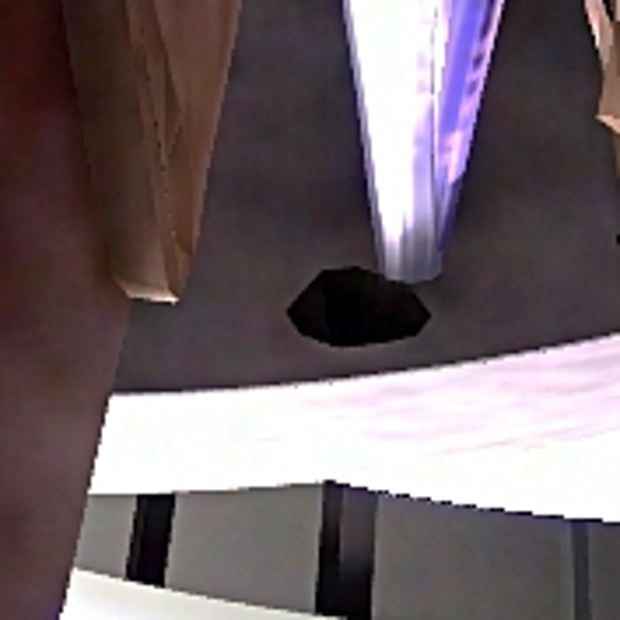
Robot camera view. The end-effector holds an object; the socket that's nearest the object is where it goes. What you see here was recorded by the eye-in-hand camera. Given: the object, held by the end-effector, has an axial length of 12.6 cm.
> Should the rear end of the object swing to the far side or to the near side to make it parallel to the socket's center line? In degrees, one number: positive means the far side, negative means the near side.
-4
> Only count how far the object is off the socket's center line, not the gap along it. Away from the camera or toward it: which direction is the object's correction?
Toward the camera.
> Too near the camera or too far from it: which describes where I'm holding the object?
Too far from it.
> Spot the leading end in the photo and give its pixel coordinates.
(410, 269)
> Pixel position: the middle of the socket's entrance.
(357, 305)
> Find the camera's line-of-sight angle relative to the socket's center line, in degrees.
23°
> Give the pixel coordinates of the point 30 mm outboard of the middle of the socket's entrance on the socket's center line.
(349, 151)
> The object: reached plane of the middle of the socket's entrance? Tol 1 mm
Yes
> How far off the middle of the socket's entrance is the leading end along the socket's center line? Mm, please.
0.1 mm
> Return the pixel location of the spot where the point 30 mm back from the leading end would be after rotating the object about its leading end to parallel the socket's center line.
(417, 107)
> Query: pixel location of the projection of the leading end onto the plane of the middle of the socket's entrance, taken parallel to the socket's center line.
(410, 270)
